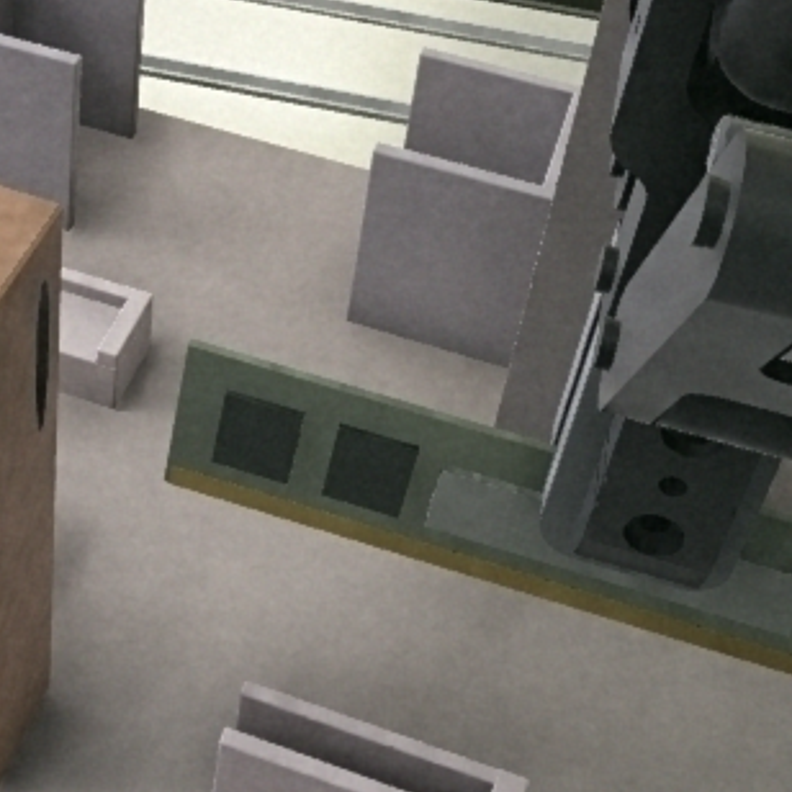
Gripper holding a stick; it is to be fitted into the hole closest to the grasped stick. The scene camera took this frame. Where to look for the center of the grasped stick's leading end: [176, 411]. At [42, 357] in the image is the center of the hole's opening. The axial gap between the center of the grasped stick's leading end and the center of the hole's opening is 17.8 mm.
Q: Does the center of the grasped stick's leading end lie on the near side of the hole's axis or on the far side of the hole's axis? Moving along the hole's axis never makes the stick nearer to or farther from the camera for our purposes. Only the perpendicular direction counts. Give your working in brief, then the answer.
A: Leading end at [176, 411], hole at [42, 357]
Gap along the axis ≈ 17.8 mm
Pushed straight in, it lands at [46, 369]
Its miss has a component of 7.8 px to the far side
Scale that way ≈ 2.22 px/mm
Offset = 7.8 / 2.22 = 3.5 mm
So: Far side
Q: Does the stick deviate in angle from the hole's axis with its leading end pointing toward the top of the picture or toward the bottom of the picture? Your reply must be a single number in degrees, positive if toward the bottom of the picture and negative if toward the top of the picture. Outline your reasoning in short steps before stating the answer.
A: Leading end at [176, 411]
50 mm back along its center line: [569, 529]
If it were straight, that would be at [570, 539]
The difference has a component of 8.9 px toward the top of the picture
At about 8.51 px/mm, that's 8.9 / 8.51 = 1.0 mm
Its rear end leans asin(1.0 / 50) = 1° that way, so its leading end points toward the bottom of the picture
So: +1
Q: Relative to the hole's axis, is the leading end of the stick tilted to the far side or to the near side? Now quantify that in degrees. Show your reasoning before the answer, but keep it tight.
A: If it were straight, the stick would be seen about 78° from end-on
It's seen about 84° from end-on
Its rear end leans 84 - 78 = 6° to the far side, so its leading end points to the near side
So: Near side, 6°
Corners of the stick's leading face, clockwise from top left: [190, 338], [166, 473], [162, 481], [187, 345]
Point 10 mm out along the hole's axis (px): [115, 381]
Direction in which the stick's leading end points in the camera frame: [-0.96, -0.26, 0.14]
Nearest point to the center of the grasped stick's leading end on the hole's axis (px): [173, 399]
